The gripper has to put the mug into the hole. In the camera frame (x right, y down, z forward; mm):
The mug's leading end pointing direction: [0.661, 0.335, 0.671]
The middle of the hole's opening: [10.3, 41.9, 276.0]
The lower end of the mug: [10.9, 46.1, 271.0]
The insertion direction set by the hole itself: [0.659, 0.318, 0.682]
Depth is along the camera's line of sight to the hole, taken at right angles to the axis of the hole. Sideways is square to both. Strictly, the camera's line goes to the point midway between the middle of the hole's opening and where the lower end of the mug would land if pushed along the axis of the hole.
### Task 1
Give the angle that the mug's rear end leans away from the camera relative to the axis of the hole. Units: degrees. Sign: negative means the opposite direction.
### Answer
1

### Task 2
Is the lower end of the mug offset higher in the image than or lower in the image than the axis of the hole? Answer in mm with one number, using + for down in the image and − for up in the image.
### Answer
4.5

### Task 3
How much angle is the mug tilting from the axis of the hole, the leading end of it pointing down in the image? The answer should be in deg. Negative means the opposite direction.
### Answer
1

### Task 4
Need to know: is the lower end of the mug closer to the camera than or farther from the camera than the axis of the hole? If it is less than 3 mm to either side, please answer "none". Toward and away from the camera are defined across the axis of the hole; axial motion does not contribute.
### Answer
Closer
